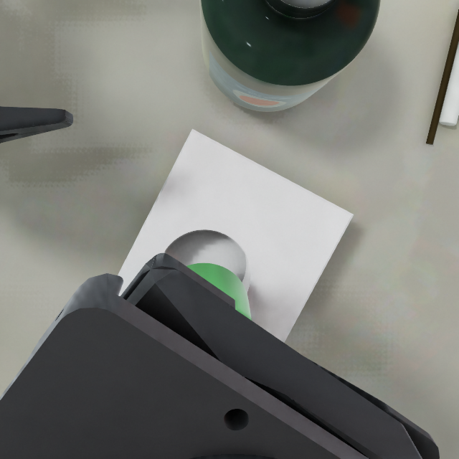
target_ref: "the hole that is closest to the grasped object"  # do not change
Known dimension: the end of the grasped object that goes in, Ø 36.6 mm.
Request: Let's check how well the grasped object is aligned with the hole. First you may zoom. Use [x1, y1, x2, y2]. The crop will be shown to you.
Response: [80, 209, 330, 459]
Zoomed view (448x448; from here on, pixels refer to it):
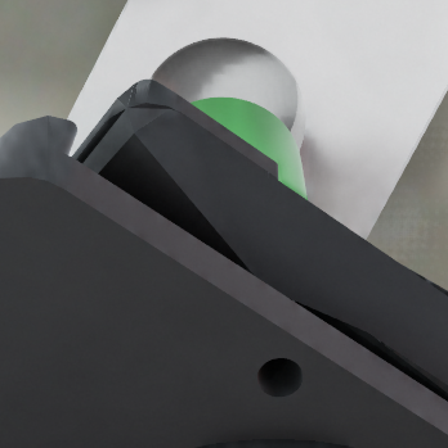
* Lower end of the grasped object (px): (221, 170)
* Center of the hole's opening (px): (222, 120)
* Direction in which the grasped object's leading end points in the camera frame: [-0.04, -0.31, 0.95]
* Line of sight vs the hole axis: 11.3 degrees
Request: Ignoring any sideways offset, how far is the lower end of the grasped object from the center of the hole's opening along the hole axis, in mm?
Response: Unclear when looking along the axis: about 2 to 26 mm. A side view would help.
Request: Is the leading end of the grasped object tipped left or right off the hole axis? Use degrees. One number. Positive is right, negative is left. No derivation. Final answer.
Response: 0.1
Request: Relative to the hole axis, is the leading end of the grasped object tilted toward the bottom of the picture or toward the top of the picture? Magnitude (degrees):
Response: Up, 11.6 degrees
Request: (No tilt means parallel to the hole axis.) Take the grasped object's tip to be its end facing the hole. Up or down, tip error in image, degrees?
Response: Up 11.6°
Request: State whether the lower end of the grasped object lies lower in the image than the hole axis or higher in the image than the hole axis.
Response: Lower
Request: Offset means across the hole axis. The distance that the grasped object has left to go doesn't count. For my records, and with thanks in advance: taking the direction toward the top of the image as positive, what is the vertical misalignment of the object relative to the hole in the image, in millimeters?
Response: -9.5 mm
